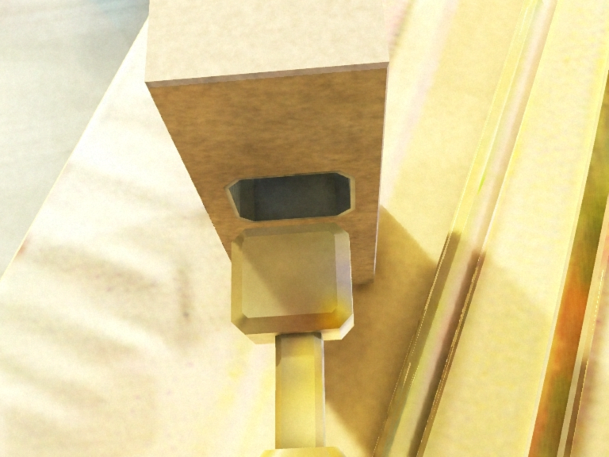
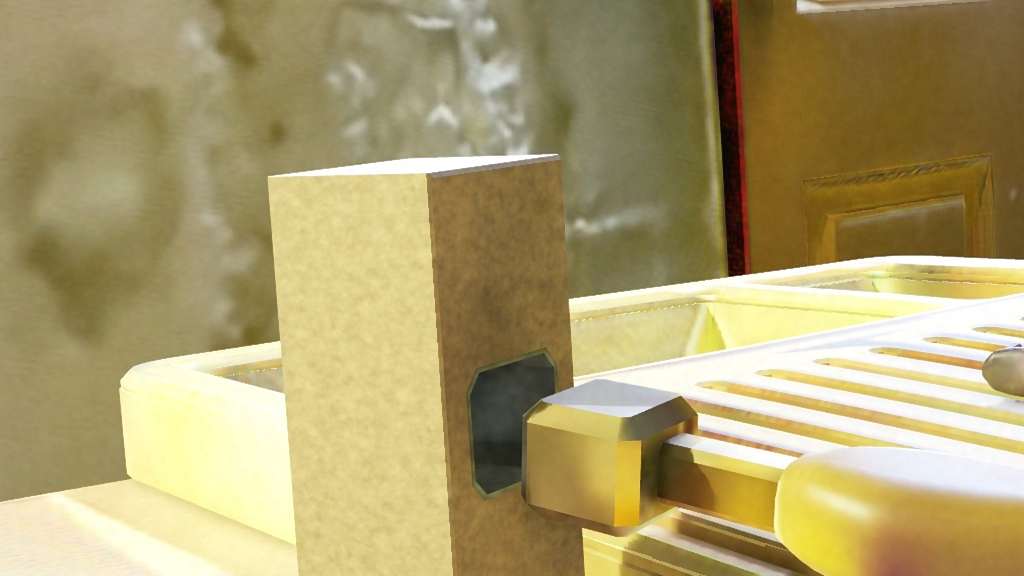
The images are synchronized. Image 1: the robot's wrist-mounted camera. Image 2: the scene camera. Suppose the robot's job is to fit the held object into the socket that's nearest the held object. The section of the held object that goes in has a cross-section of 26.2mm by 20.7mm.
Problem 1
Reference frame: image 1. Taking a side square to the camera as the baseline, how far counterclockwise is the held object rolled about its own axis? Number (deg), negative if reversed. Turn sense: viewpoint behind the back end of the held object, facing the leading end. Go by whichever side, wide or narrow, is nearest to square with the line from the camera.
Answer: 5

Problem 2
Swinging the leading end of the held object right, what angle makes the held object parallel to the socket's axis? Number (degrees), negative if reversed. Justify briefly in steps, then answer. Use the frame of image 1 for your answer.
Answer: Leading end at [292, 235]
30 mm back along its center line: [298, 367]
If it were straight, that would be at [298, 364]
The difference has a component of 0.4 px right
At about 4.69 px/mm, that's 0.4 / 4.69 = 0.1 mm
Its back end leans asin(0.1 / 30) = 0° that way
=> 0

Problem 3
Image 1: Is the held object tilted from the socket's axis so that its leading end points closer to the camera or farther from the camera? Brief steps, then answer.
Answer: Leading end at [292, 235]
30 mm back along its center line: [298, 367]
If it were straight, that would be at [298, 364]
The difference has a component of 3.4 px farther from the camera
At about 1.05 px/mm, that's 3.4 / 1.05 = 3.2 mm
Its back end leans asin(3.2 / 30) = 6° that way, so its leading end points closer to the camera
=> closer

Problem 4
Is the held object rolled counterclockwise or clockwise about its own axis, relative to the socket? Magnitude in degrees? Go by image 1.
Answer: counterclockwise, 1°
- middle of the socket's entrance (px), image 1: [292, 198]
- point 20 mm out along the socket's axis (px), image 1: [295, 280]
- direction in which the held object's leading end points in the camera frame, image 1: [-0.05, -0.95, 0.31]
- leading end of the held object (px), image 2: [553, 442]
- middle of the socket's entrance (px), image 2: [515, 422]
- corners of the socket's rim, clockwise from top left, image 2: [468, 375], [552, 350], [559, 465], [476, 499]
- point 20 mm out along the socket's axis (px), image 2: [613, 429]
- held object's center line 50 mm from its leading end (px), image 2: [817, 495]
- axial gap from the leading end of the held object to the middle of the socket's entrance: 7.8 mm
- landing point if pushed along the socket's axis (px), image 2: [515, 439]
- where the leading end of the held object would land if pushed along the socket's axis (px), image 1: [291, 204]

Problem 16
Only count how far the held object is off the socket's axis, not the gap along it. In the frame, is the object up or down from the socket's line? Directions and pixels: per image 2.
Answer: It's down from the line in the frame.
